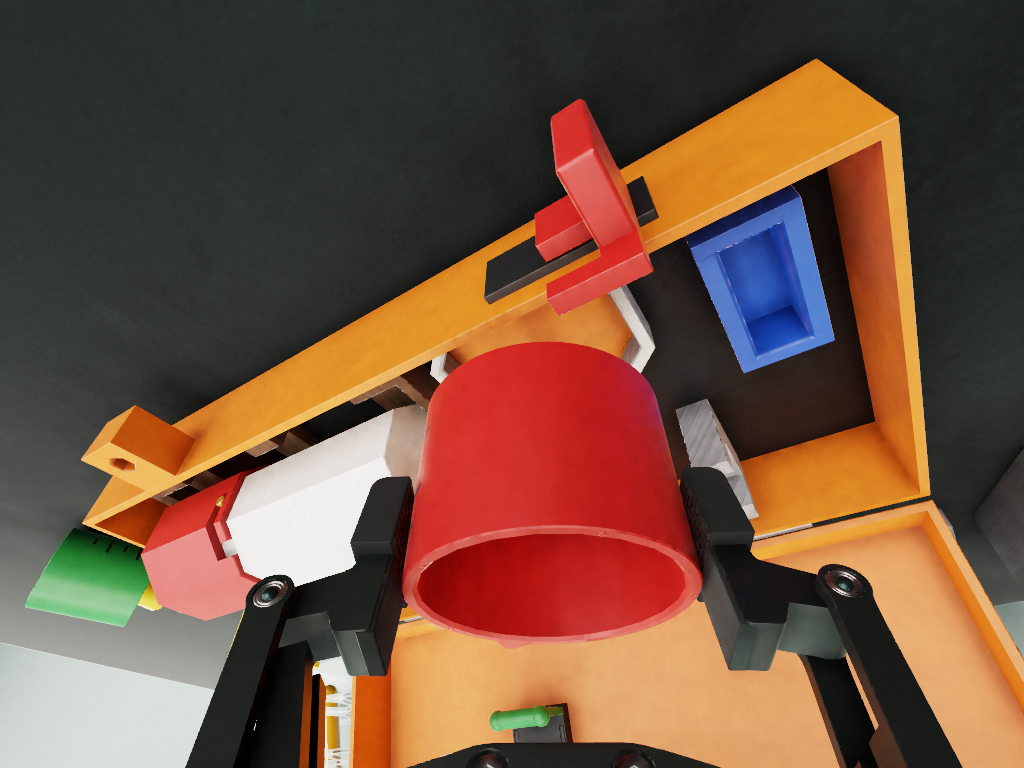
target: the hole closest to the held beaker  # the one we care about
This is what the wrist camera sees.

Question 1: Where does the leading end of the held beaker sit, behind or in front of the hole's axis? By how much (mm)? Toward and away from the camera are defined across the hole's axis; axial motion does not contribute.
in front, 13.3 mm
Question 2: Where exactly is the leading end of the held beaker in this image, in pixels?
x=541, y=425
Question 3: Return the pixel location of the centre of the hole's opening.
x=539, y=361
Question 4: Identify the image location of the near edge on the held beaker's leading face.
x=538, y=340
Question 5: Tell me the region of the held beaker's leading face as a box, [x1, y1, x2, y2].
[427, 340, 657, 486]
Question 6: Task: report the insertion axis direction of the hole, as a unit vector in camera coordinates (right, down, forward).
[0.01, -0.72, 0.69]
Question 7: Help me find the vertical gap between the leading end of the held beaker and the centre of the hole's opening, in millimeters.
36.5 mm
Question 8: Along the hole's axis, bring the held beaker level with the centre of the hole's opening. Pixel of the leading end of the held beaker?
x=538, y=329
